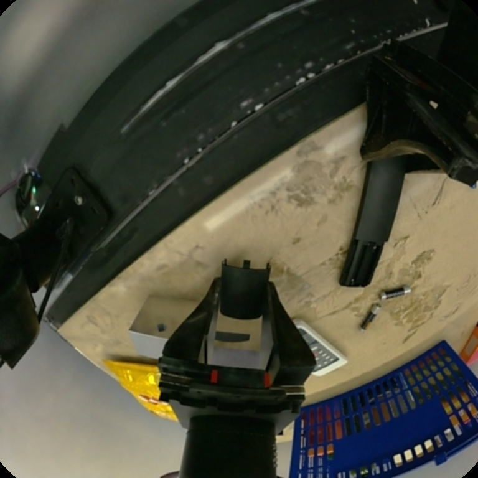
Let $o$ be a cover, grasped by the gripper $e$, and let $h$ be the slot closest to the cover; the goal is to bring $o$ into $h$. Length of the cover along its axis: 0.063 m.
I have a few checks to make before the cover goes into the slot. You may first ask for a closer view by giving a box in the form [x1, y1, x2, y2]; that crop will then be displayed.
[190, 240, 320, 370]
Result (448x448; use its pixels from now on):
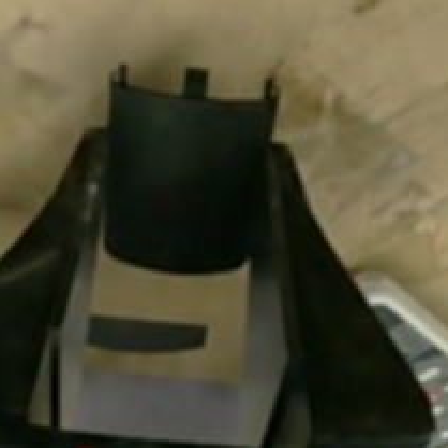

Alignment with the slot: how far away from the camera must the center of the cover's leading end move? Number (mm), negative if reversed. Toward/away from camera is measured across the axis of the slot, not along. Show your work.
Leading end at (173, 266), slot at (129, 335)
Gap along the axis ≈ 20.4 mm
Pushed straight in, it lands at (169, 316)
Its miss has a component of 21.8 px away from the camera
Scale that way ≈ 2.72 px/mm
Offset = 21.8 / 2.72 = 8.0 mm
Final answer: -8.0

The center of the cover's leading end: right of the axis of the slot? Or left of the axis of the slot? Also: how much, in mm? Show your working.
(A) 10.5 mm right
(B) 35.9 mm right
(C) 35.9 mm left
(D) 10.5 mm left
Leading end at (173, 266), slot at (129, 335)
Gap along the axis ≈ 20.4 mm
Pushed straight in, it lands at (169, 316)
Its miss has a component of 38.1 px right
Scale that way ≈ 3.64 px/mm
Offset = 38.1 / 3.64 = 10.5 mm
Final answer: A

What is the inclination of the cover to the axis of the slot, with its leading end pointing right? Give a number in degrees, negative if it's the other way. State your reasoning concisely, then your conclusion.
Leading end at (173, 266)
50 mm back along its center line: (192, 112)
If it were straight, that would be at (188, 110)
The difference has a component of 4.2 px right
At about 4.45 px/mm, that's 4.2 / 4.45 = 0.9 mm
Its back end leans asin(0.9 / 50) = 1° that way, so its leading end points left
Final answer: -1

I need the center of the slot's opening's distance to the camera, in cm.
21.7 cm
